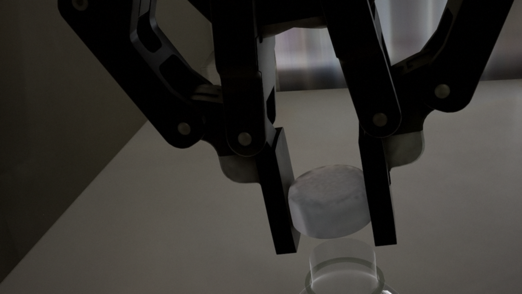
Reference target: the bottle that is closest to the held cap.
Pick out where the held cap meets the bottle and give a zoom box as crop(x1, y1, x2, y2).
crop(270, 144, 420, 294)
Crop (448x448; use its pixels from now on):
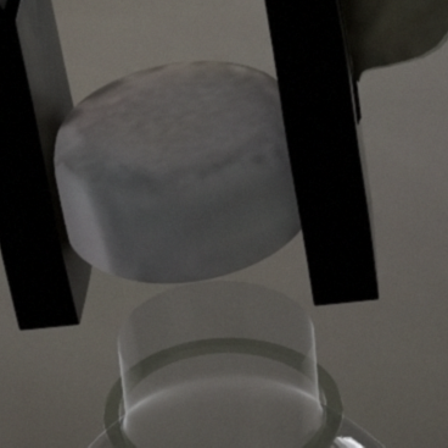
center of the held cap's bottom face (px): (191, 208)
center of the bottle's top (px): (215, 335)
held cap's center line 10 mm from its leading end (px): (175, 132)
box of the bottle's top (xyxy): [117, 280, 314, 394]
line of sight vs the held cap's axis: 56.1°
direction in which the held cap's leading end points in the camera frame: [0.22, 0.87, 0.45]
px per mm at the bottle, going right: 8.8

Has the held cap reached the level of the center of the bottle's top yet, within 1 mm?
no
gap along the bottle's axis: 16.0 mm
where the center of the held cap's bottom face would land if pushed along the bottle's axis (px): (202, 327)

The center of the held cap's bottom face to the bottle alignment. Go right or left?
right

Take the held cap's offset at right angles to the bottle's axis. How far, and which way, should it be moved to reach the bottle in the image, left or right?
1.4 mm right

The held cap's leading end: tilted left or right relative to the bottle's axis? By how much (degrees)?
right, 5.3°

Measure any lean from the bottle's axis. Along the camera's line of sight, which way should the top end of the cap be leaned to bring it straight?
Away from the camera

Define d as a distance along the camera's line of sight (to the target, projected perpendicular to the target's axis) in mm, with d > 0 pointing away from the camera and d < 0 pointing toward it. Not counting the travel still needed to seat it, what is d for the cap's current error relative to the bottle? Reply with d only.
1.7

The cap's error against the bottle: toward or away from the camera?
Away
